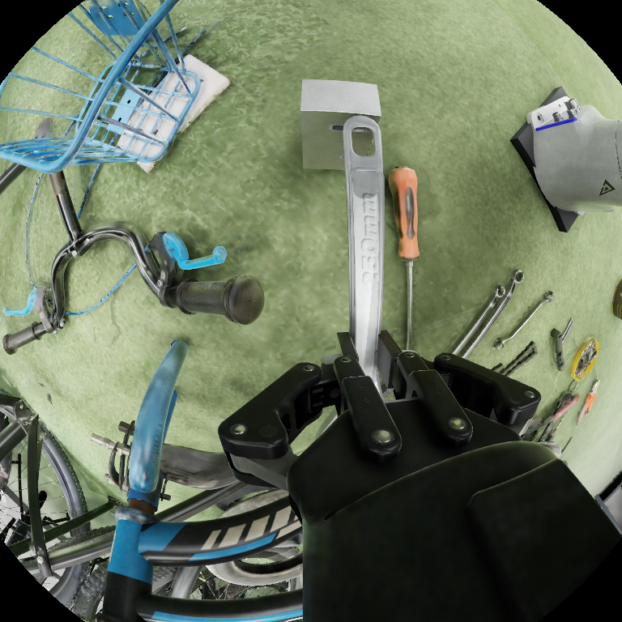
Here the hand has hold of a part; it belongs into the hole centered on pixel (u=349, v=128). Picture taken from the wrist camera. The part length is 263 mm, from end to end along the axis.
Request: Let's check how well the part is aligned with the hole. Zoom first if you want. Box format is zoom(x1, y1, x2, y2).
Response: zoom(260, 60, 440, 240)
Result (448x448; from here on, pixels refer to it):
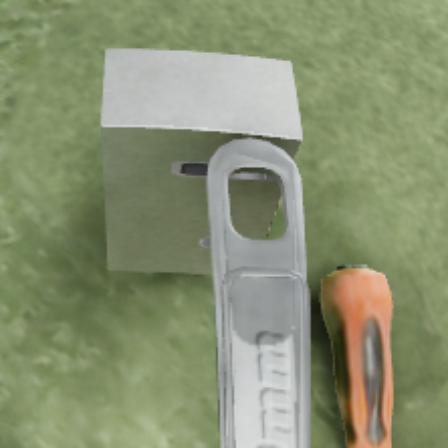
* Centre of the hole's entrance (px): (224, 171)
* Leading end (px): (250, 141)
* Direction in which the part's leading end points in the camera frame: [-0.01, -0.98, -0.20]
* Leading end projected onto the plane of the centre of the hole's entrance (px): (249, 123)
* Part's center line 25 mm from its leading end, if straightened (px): (256, 212)
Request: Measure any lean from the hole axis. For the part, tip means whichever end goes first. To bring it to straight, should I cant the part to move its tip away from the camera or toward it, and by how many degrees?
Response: Tip away from the camera, 11°
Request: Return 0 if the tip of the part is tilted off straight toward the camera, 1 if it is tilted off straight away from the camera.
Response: 0
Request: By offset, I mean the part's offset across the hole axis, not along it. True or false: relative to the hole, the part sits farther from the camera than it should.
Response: False
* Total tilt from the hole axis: 11 deg
